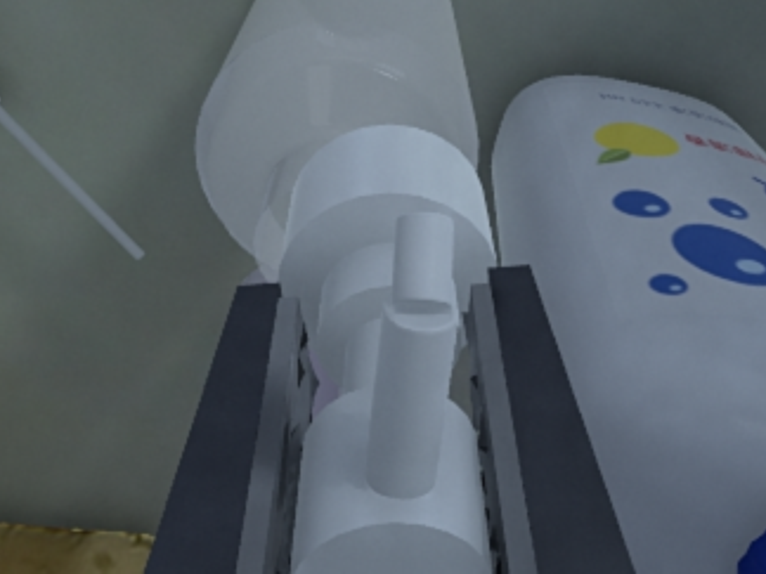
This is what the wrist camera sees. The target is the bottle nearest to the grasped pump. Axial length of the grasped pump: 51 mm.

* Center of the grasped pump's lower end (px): [388, 208]
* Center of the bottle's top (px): [332, 194]
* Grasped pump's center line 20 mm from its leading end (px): [390, 310]
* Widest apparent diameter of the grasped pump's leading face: 193 px
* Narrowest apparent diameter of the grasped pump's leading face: 166 px
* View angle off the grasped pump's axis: 32°
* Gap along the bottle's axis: 14.7 mm
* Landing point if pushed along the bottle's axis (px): [388, 154]
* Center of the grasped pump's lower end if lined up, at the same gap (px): [325, 251]

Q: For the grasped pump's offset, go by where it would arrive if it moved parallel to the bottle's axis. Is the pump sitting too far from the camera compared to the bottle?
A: No

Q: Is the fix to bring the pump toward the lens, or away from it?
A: Away from the lens, 7.0 mm.

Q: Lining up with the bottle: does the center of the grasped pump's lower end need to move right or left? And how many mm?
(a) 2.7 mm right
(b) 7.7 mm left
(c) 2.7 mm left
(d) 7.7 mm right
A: b

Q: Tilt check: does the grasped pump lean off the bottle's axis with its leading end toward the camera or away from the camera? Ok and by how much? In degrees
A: 1° toward

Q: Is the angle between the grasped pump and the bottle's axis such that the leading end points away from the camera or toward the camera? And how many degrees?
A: 1° toward
